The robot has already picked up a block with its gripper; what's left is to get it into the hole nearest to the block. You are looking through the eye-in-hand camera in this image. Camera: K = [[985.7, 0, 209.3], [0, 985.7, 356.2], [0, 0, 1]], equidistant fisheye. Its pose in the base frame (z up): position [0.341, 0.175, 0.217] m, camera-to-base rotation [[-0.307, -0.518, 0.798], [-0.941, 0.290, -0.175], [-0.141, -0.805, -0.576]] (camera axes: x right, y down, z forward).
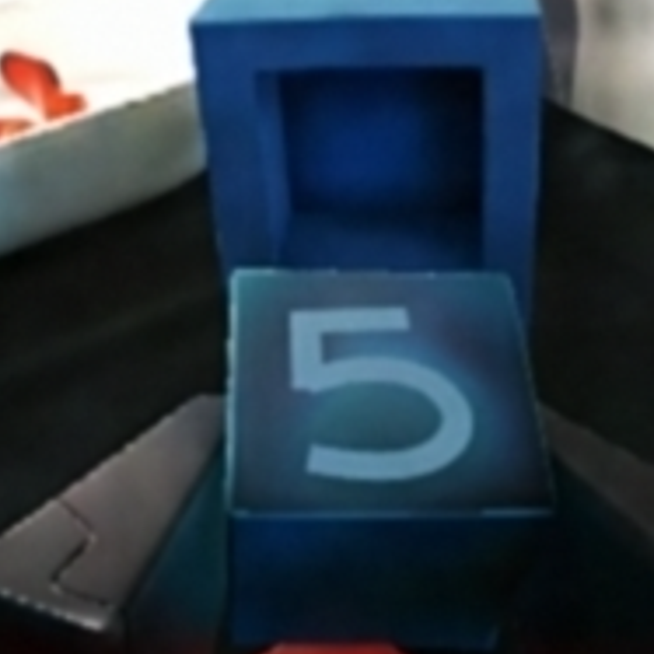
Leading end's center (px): (360, 357)
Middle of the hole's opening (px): (374, 172)
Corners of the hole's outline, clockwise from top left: (252, 69), (487, 66), (485, 270), (274, 267)
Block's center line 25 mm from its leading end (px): (374, 547)
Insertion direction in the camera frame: [0.21, -0.59, 0.78]
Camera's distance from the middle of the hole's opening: 14.3 cm
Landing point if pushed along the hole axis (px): (381, 213)
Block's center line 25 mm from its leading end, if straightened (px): (336, 510)
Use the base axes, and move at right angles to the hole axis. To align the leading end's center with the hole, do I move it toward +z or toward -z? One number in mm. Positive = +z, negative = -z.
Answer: 6.7
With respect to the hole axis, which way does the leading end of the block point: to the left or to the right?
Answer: Left
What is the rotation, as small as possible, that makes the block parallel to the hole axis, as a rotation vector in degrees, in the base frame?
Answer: [7, 13, -8]
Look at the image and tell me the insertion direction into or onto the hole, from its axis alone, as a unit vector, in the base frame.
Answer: [0.86, -0.51, 0.00]
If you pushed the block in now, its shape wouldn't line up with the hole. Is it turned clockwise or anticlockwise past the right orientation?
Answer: It's turned clockwise past it.
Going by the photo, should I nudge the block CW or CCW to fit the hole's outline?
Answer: Nudge it 8° CCW.
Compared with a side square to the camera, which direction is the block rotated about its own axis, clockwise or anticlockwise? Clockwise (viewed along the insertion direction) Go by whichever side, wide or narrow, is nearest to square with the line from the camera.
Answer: Clockwise
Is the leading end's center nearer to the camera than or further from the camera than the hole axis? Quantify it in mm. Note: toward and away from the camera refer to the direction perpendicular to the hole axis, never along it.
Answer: Further, 6.5 mm
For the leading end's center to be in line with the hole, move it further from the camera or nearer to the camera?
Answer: Nearer
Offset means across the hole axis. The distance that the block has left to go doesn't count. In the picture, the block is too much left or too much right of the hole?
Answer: Too much right
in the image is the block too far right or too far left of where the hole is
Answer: too far right
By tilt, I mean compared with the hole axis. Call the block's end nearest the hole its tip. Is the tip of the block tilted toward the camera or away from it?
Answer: toward
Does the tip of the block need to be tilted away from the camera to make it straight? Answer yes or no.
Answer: yes
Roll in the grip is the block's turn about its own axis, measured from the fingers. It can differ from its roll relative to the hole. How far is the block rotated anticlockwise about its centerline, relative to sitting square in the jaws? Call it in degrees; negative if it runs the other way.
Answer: -1
